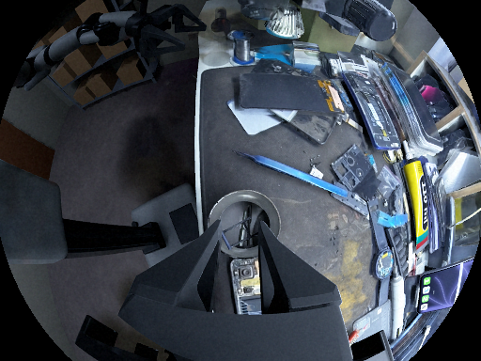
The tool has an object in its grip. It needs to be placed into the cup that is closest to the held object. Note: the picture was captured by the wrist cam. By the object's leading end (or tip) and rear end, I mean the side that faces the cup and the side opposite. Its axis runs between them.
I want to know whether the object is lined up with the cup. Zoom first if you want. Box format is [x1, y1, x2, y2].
[160, 160, 320, 320]
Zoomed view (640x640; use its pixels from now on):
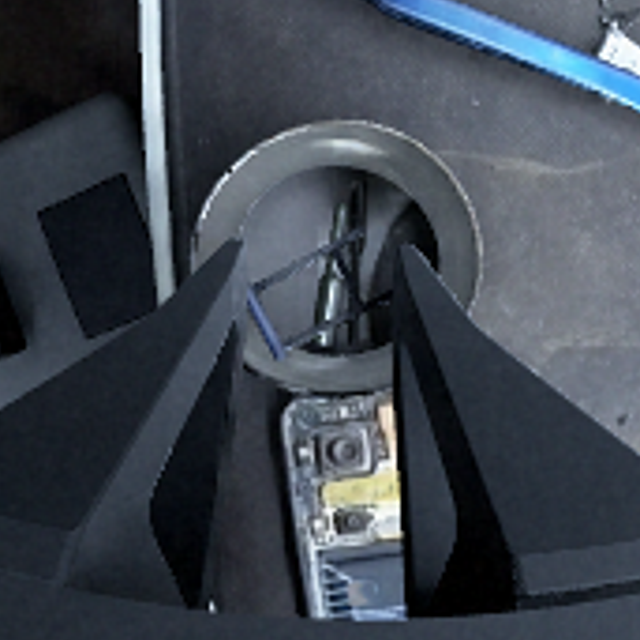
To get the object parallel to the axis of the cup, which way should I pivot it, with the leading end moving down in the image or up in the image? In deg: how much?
Can't tell exactly from this view: probably between 30° up and 35° down. A closer look or another angle would help.
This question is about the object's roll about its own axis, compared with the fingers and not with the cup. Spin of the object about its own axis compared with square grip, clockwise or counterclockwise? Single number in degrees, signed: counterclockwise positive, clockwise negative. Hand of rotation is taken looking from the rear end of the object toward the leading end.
30
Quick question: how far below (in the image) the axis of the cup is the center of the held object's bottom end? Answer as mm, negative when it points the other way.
6.3
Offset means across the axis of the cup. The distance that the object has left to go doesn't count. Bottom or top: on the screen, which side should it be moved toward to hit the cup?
top
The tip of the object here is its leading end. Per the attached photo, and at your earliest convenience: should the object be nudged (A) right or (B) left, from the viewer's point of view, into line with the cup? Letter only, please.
A
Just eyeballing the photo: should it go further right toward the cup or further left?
It should go further right.
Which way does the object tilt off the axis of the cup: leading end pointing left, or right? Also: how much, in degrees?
Unclear from this view: somewhere between 30° left and 35° right. A closer look or another angle would help.
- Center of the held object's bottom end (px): (320, 293)
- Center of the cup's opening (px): (336, 260)
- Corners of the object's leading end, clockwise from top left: (238, 287), (361, 226), (402, 297), (276, 363)
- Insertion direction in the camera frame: [0.02, 0.27, 0.96]
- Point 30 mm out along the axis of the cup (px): (336, 258)
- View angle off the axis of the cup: 1°
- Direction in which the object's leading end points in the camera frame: [0.01, 0.47, 0.88]
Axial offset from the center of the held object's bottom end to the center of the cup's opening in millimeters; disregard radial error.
Can't tell exactly from nearly end-on: about 0 to 15 mm. A look from the side would help.
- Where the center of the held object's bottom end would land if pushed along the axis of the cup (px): (320, 292)
